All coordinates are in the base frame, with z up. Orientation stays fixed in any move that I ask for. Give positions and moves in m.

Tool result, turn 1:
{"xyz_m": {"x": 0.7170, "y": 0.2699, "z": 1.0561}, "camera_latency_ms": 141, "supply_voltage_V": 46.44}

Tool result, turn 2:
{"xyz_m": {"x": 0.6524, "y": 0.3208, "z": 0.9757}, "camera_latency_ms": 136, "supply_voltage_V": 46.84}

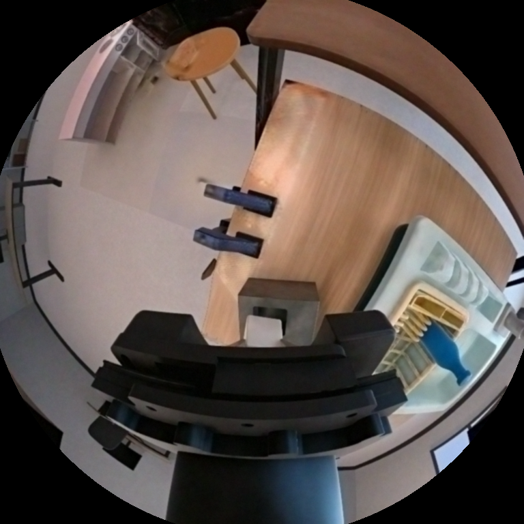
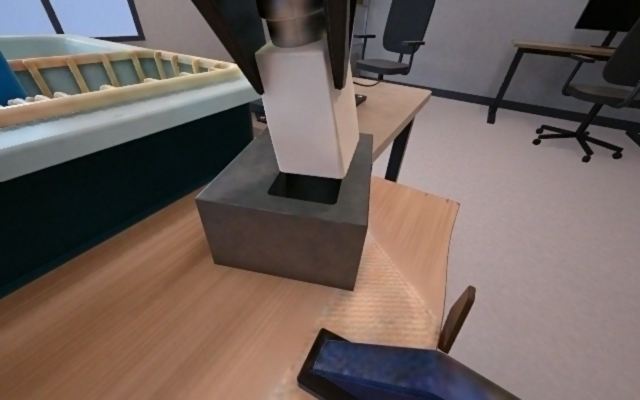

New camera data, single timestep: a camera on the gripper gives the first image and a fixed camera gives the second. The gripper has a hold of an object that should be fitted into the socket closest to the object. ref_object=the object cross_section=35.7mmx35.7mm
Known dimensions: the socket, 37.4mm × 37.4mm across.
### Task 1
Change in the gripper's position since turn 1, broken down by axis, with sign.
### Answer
{"x": -0.0646, "y": 0.0509, "z": -0.0804}
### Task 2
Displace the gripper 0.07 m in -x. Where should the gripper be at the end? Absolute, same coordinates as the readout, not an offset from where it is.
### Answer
{"x": 0.5824, "y": 0.3208, "z": 0.9757}
